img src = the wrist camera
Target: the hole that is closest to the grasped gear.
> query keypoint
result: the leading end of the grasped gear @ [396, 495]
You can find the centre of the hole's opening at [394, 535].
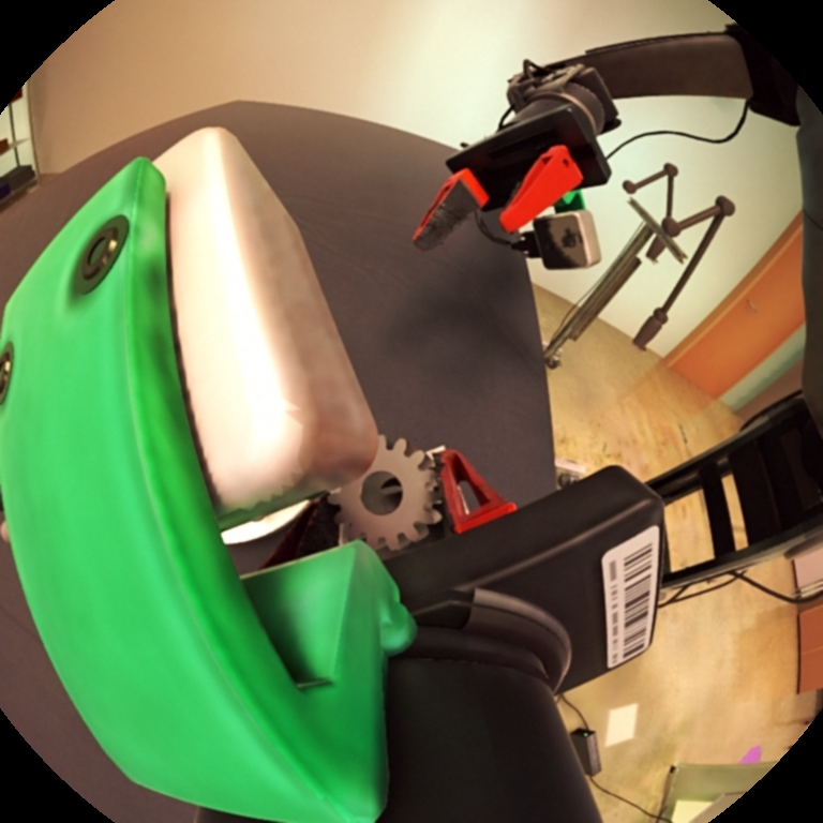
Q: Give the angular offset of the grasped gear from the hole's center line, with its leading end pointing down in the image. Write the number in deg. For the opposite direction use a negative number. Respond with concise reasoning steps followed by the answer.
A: Leading end at [396, 495]
20 mm back along its center line: [384, 493]
If it were straight, that would be at [383, 487]
The difference has a component of 6.0 px down in the image
At about 2.66 px/mm, that's 6.0 / 2.66 = 2.3 mm
Its tail end leans asin(2.3 / 20) = 7° that way, so its leading end points up in the image
So: -7
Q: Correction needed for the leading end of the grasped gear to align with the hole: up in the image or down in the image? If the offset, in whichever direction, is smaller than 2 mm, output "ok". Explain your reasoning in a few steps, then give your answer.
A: Leading end at [396, 495], hole at [394, 535]
Gap along the axis ≈ 7.1 mm
Pushed straight in, it lands at [400, 497]
Its miss has a component of 37.8 px up in the image
Scale that way ≈ 2.24 px/mm
Offset = 37.8 / 2.24 = 16.9 mm
So: down
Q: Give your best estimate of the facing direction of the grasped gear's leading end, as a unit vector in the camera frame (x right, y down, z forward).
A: [0.18, 0.26, 0.95]
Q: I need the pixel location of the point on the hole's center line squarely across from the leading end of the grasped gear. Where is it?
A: [390, 534]
